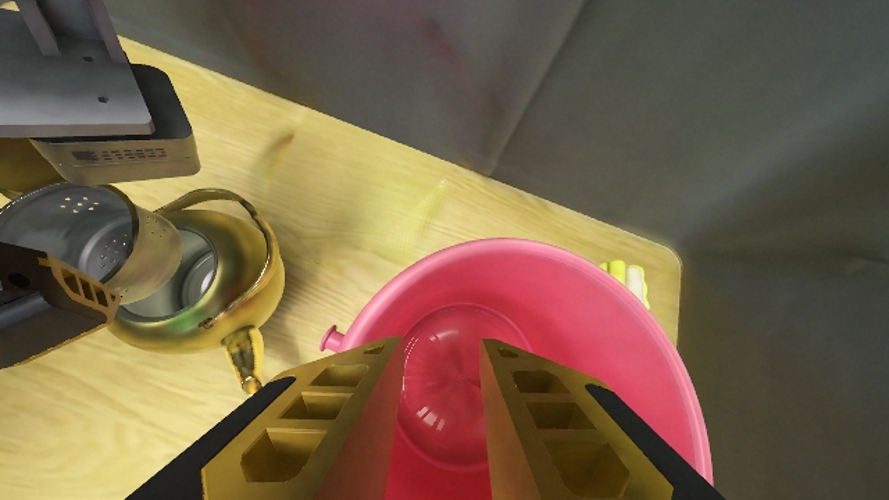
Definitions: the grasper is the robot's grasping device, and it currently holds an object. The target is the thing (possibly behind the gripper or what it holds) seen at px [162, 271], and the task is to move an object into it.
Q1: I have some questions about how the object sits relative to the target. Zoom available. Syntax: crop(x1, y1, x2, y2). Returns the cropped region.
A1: crop(40, 130, 330, 420)
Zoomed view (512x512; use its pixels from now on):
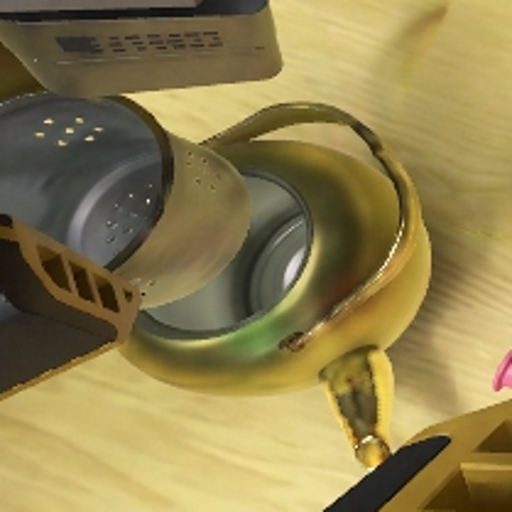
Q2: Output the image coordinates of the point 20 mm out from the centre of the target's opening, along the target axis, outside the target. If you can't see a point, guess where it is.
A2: (174, 239)
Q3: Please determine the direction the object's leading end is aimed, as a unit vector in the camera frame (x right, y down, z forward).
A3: [-0.12, 0.27, 0.96]
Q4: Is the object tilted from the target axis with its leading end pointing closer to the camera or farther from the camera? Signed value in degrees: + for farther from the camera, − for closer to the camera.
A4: 0
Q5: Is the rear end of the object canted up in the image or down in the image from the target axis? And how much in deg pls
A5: 0°
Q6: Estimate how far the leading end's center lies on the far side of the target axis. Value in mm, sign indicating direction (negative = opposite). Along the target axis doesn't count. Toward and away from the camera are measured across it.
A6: -4.4
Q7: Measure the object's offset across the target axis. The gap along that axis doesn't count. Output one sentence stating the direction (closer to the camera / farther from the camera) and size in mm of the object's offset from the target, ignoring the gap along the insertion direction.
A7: The object is 4.4 mm closer to the camera.
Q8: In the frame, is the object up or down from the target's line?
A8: It's up from the line in the frame.
